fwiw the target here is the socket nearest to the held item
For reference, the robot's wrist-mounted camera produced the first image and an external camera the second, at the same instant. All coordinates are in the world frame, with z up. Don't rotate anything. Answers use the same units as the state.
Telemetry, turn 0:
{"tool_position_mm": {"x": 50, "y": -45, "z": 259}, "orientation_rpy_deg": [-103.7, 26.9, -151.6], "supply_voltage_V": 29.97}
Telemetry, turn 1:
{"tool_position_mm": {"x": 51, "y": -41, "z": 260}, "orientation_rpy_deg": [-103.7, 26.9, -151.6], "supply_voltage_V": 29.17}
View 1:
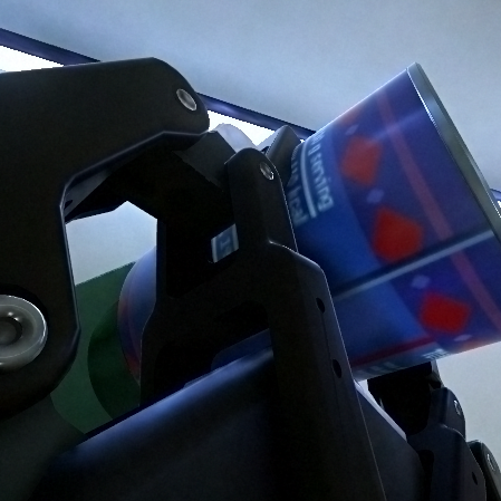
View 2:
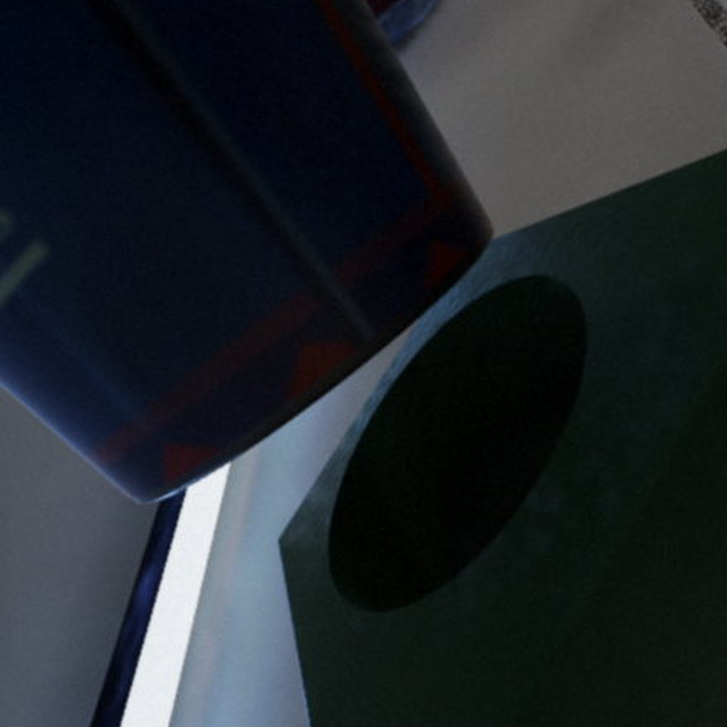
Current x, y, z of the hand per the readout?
{"x": 51, "y": -41, "z": 260}
